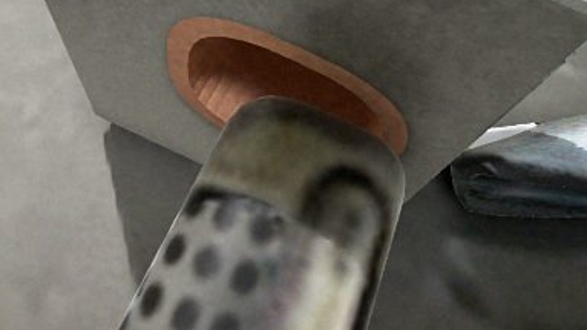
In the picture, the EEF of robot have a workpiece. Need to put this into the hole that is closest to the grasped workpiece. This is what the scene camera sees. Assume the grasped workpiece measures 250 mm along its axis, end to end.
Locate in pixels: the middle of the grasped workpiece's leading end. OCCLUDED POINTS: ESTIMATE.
(320, 141)

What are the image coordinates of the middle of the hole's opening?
(278, 109)

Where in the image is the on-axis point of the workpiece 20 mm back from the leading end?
(278, 242)

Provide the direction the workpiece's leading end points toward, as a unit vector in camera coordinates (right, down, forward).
[0.38, -0.76, 0.52]

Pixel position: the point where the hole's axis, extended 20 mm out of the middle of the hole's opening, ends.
(230, 205)

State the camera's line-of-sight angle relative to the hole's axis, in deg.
64

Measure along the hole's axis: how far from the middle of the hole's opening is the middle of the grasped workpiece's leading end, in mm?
1.8 mm

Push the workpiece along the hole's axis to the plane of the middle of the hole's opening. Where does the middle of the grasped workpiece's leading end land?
(324, 133)

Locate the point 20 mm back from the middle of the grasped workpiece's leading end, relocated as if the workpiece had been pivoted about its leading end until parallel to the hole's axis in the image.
(277, 242)

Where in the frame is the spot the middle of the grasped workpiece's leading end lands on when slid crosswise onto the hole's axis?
(274, 116)

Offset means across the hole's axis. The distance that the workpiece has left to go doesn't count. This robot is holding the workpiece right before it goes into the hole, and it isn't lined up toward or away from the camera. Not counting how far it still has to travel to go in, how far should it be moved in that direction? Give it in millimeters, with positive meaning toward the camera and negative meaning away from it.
+1.2 mm

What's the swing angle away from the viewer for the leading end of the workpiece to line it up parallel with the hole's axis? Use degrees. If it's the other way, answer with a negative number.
0

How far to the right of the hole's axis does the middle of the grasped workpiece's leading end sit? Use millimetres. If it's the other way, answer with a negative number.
9.7
